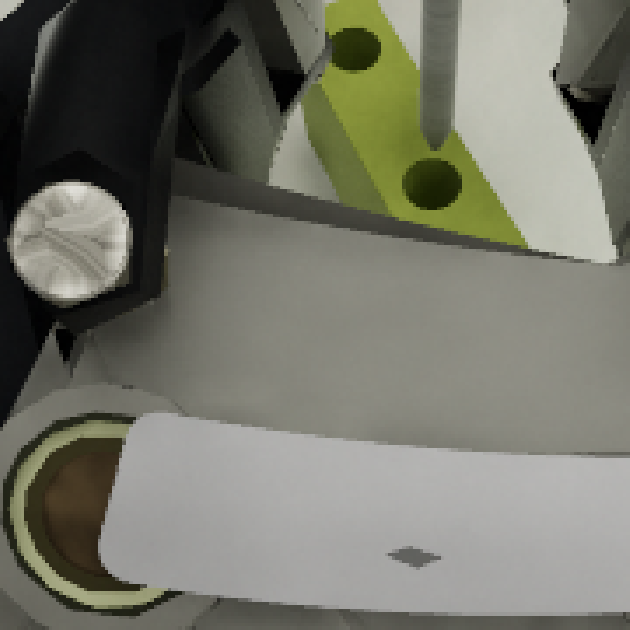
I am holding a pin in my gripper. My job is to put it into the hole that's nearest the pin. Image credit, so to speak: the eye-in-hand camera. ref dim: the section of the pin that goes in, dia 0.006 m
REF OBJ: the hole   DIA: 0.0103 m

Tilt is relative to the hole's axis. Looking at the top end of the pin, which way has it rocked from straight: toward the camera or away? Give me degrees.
Away from the camera, 5°

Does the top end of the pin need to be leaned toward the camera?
Yes

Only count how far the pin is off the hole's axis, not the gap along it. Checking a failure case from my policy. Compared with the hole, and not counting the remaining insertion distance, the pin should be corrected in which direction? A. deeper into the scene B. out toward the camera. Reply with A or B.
B

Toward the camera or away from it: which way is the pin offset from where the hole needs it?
Away
